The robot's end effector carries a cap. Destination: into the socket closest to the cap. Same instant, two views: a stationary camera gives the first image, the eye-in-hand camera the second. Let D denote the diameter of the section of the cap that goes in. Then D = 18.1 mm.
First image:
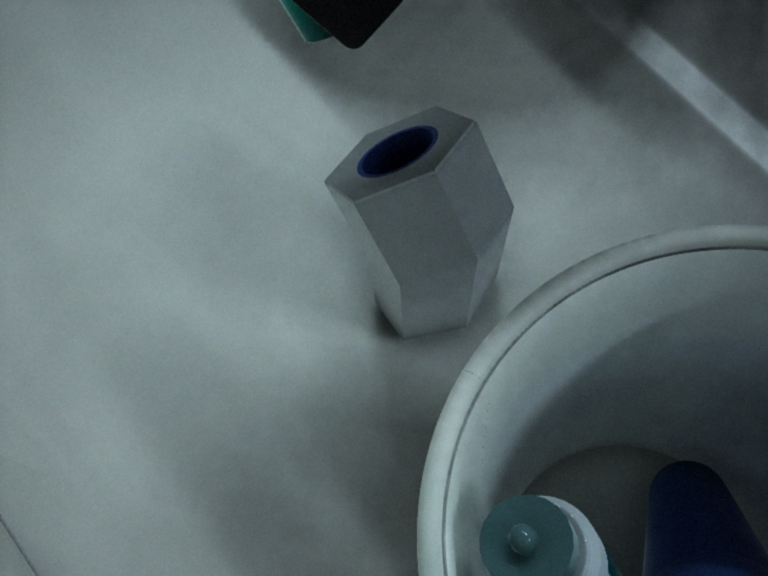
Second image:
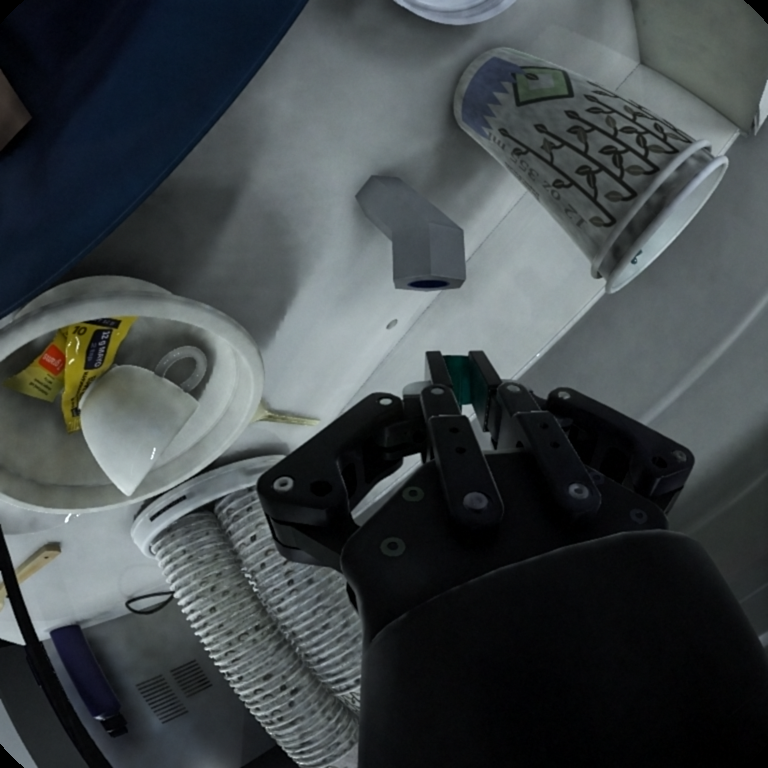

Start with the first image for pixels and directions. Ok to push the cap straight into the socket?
Not yet. Shift the cap 1 mm left and 12 mm away from the camera. Then guide it straight in.
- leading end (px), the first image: (338, 24)
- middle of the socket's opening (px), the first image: (397, 151)
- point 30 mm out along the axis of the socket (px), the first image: (339, 37)
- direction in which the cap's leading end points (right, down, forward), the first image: [0.41, 0.77, 0.49]
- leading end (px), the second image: (454, 355)
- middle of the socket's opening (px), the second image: (428, 284)
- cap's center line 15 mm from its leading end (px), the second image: (453, 387)
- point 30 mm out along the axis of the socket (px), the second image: (430, 344)
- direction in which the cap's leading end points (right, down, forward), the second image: [0.01, -1.00, -0.04]
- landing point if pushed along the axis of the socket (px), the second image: (452, 282)
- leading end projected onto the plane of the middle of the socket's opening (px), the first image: (410, 167)
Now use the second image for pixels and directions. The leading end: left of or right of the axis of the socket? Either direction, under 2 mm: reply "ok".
right
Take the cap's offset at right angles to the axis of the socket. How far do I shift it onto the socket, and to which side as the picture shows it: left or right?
12 mm to the left
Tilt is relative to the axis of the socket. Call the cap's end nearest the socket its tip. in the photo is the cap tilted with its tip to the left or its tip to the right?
right
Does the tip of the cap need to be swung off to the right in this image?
No.
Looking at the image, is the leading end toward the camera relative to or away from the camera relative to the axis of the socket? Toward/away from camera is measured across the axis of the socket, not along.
toward
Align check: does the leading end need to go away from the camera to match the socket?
yes
